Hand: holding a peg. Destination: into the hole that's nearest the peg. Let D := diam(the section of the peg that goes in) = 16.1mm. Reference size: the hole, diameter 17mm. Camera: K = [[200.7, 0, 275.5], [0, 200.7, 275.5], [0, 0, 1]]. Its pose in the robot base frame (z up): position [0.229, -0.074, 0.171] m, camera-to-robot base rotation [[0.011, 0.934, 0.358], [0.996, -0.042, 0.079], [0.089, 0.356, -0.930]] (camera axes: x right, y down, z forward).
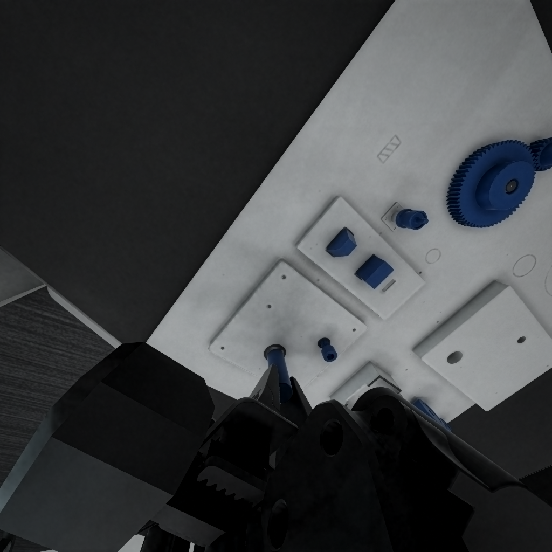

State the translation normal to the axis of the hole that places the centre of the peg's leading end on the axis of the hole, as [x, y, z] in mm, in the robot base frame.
[0.0, -0.2, 0.0]

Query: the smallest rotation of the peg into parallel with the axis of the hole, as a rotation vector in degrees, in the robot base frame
[1, 13, 0]

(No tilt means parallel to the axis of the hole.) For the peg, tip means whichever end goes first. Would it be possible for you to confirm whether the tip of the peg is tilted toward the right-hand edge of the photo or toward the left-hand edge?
It is tilted toward the left-hand edge.

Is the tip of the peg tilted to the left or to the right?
The tip is tilted to the left.

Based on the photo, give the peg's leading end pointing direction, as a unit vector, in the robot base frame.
[0.23, -0.01, -0.97]

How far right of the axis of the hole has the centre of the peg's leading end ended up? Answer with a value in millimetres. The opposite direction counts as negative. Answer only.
0

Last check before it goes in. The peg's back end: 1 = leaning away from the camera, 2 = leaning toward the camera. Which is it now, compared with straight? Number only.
2

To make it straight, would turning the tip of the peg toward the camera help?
Yes
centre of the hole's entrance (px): (274, 353)
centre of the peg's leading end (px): (275, 356)
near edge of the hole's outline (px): (274, 346)
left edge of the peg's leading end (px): (267, 357)
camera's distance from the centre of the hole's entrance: 21.1 cm
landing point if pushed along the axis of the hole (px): (275, 353)
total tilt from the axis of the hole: 13 degrees
